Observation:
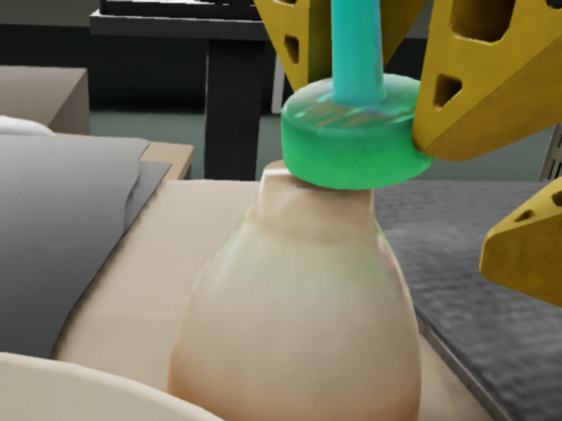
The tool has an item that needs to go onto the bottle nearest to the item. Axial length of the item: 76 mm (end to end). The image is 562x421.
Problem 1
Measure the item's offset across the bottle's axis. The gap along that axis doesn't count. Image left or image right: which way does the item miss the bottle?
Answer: Image right
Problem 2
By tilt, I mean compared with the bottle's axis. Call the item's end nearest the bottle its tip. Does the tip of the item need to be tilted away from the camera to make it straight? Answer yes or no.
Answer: no
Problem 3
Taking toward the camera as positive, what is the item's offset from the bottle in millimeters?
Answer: 1.3 mm
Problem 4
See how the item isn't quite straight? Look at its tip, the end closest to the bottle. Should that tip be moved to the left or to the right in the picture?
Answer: Left
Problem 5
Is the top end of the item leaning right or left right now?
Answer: Left
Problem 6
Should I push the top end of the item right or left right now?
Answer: Right
